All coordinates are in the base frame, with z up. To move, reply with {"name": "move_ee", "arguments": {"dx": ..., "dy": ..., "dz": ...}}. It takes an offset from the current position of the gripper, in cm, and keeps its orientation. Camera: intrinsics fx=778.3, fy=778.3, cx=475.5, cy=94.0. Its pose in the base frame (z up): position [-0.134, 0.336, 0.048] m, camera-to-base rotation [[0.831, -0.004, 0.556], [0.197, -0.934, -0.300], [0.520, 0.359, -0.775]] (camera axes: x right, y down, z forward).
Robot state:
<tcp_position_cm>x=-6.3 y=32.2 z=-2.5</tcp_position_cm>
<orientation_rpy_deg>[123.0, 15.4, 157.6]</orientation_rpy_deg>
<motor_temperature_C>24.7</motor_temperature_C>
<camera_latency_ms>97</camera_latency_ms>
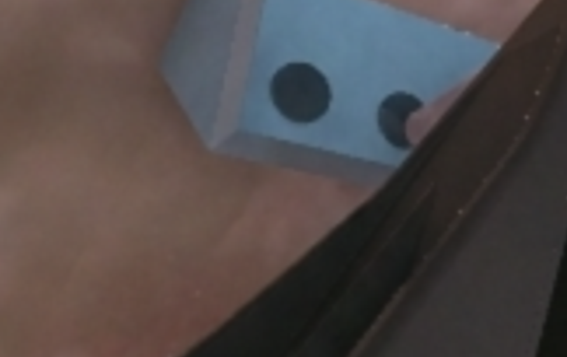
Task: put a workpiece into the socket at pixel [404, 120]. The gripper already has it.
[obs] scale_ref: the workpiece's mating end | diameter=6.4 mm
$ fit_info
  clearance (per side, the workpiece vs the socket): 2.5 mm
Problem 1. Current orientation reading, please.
[123.0, 15.4, 157.6]
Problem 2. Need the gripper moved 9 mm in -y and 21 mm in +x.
{"name": "move_ee", "arguments": {"dx": 2.1, "dy": -0.9, "dz": 0.0}}
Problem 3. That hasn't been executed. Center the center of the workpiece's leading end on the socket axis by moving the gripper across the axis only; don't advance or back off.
{"name": "move_ee", "arguments": {"dx": 0.6, "dy": 0.4, "dz": -0.3}}
